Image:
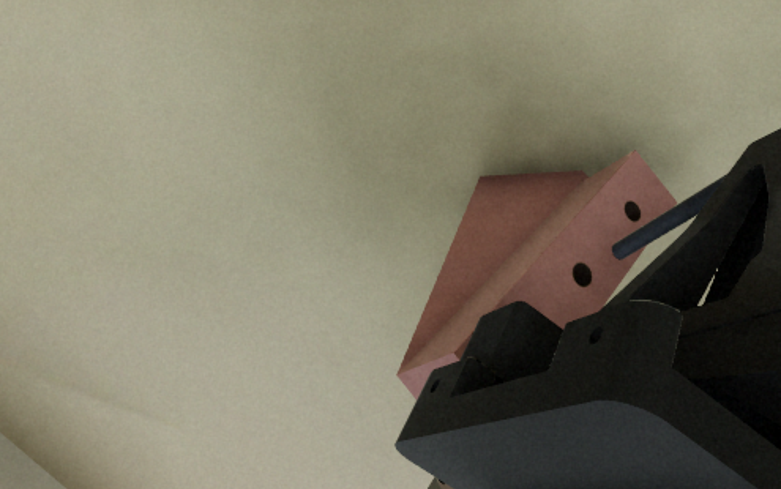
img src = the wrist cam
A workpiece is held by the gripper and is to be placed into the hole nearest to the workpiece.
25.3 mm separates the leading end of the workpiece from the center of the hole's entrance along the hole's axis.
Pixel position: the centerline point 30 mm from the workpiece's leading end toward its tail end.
(685, 210)
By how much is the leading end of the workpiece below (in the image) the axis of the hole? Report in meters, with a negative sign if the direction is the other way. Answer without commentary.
-0.002
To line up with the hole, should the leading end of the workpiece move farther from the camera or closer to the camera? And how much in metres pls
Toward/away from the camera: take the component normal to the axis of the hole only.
farther, 0.004 m
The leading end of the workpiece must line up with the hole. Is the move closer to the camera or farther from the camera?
farther
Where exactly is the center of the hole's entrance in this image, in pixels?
(582, 274)
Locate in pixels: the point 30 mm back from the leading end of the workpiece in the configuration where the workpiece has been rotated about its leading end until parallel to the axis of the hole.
(682, 222)
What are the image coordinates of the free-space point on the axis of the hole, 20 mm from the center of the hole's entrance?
(617, 258)
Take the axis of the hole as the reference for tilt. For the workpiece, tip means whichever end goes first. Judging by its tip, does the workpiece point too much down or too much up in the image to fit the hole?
down
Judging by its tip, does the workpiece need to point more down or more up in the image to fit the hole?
up
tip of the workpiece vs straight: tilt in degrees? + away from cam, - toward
-8°
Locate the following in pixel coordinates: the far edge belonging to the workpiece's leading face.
(622, 249)
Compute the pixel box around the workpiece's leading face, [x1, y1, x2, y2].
[611, 243, 624, 260]
